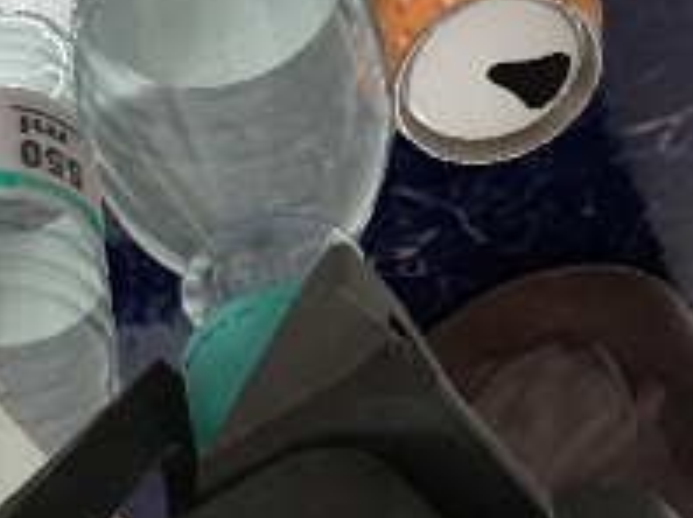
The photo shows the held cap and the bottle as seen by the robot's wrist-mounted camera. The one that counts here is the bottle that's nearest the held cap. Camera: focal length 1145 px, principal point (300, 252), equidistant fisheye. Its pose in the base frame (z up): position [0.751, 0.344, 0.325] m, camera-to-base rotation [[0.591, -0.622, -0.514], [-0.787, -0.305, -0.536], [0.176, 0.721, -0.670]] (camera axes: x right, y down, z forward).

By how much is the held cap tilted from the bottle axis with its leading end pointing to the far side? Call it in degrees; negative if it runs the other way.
+1
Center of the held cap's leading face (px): (286, 353)
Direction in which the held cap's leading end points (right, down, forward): [-0.18, -0.71, 0.68]

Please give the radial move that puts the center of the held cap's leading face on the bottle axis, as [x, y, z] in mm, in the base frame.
[-9.2, -9.4, 0.0]

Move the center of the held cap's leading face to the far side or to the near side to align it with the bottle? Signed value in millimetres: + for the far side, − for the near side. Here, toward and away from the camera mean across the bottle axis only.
+13

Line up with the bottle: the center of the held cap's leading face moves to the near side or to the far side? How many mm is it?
Far side, 13 mm
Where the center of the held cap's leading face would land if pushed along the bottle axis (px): (261, 236)
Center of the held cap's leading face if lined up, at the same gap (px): (300, 402)
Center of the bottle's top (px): (275, 287)

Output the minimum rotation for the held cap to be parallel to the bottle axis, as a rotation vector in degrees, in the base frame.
[0, -1, 0]
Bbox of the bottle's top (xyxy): [181, 221, 366, 347]
